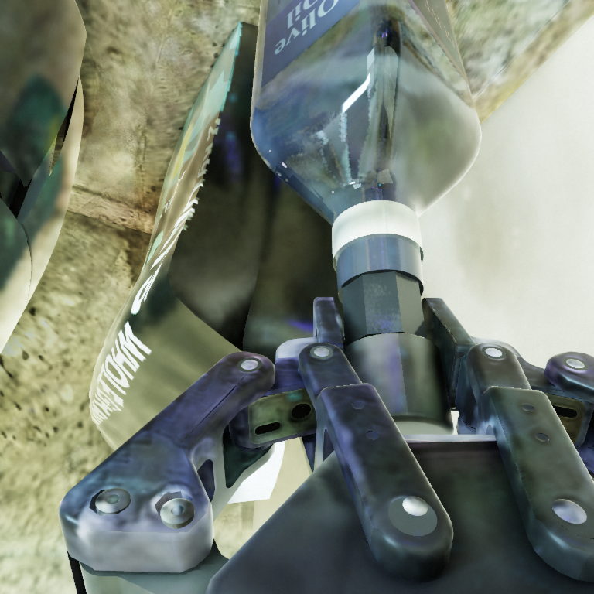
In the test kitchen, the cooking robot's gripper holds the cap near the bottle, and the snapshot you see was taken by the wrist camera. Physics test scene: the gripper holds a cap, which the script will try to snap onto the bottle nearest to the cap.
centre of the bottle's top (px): (386, 350)
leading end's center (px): (387, 359)
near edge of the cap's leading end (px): (385, 332)
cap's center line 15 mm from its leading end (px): (392, 404)
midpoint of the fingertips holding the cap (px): (377, 320)
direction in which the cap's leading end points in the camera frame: [0.01, -0.81, 0.58]
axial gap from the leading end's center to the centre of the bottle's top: 2.9 mm
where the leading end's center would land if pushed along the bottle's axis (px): (386, 350)
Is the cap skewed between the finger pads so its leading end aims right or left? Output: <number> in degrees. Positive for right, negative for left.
1
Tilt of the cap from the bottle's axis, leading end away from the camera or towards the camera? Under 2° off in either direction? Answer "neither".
away
